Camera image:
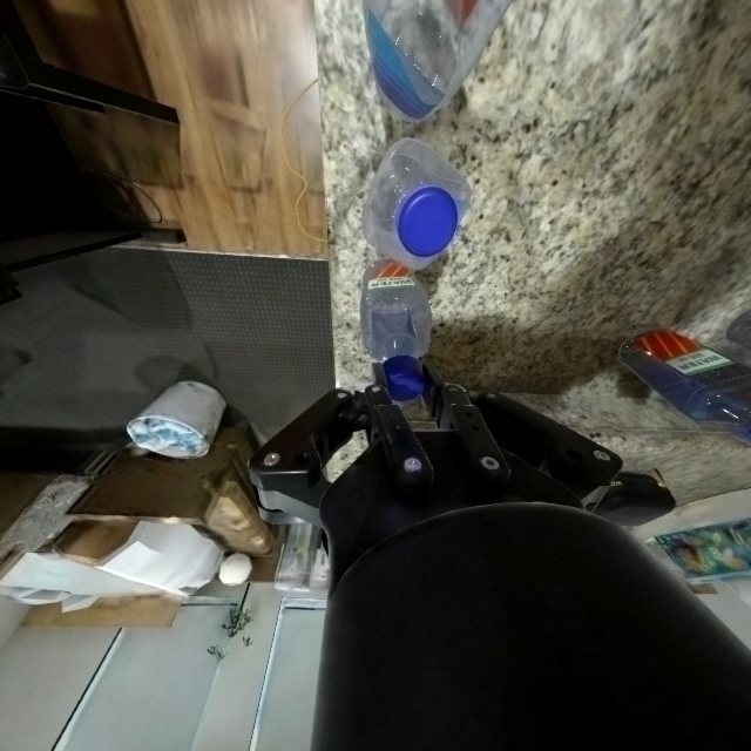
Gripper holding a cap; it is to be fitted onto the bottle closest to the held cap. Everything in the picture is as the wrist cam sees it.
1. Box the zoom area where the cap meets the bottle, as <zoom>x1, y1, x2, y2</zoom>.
<zoom>350, 300, 470, 420</zoom>
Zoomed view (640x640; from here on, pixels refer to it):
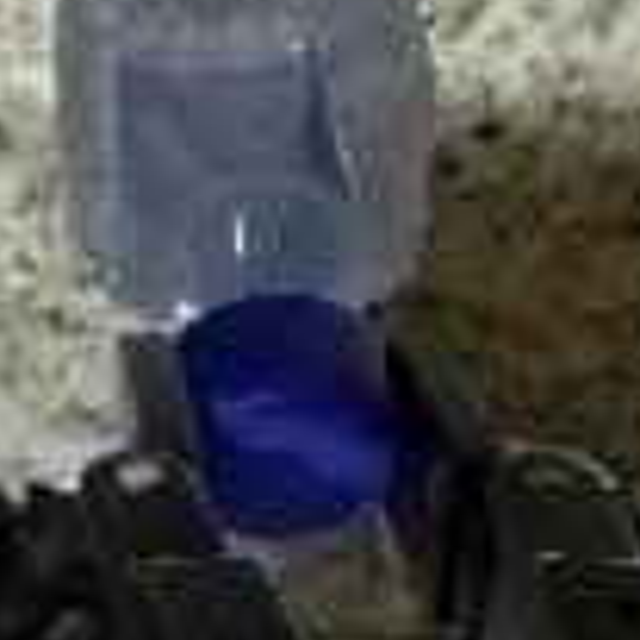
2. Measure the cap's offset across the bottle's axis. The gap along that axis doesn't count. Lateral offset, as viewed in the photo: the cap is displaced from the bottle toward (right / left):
Left
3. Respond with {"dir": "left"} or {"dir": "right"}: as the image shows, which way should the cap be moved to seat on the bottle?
{"dir": "right"}
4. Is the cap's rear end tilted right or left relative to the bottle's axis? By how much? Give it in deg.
1° right
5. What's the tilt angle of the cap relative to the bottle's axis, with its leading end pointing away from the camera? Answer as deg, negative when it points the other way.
-4
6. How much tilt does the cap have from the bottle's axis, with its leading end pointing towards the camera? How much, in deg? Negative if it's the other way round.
4
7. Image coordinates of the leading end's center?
x=268, y=378
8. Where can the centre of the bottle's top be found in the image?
x=275, y=324
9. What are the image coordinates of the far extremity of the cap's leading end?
x=280, y=454
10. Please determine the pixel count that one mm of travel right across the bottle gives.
6.9
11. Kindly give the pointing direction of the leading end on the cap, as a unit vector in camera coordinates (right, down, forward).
[-0.04, -0.69, 0.72]
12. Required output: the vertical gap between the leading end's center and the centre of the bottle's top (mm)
11.8
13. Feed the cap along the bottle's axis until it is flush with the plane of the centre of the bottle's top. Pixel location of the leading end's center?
x=261, y=326
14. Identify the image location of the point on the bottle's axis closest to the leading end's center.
x=283, y=375
